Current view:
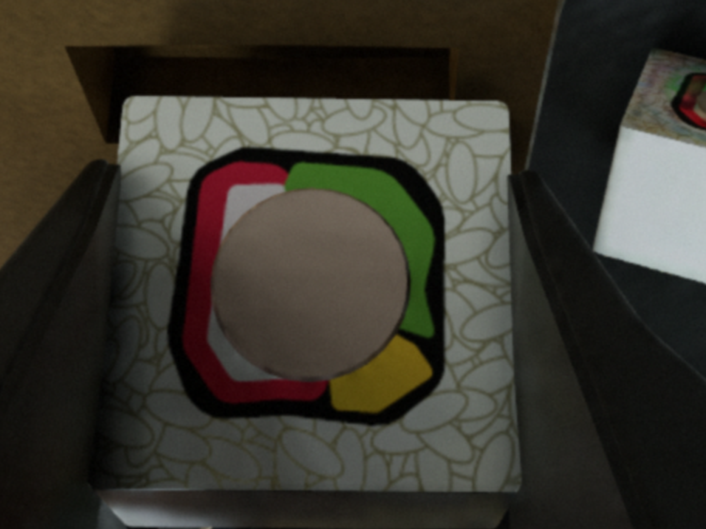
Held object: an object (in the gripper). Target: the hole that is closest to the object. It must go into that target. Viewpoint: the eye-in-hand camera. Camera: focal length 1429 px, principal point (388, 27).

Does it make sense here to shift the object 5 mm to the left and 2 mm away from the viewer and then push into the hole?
Yes. It's already straight, so go ahead.
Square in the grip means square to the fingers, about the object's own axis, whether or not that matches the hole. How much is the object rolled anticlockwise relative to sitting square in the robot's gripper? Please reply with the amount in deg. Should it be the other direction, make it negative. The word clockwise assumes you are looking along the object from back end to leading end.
1
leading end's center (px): (318, 140)
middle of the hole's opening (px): (270, 98)
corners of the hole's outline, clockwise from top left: (63, 44), (459, 46), (450, 146), (106, 144)
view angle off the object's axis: 67°
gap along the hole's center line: 5 mm
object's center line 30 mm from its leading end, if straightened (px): (308, 437)
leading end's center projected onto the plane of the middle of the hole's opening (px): (320, 93)
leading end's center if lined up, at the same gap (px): (267, 146)
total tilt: 2°
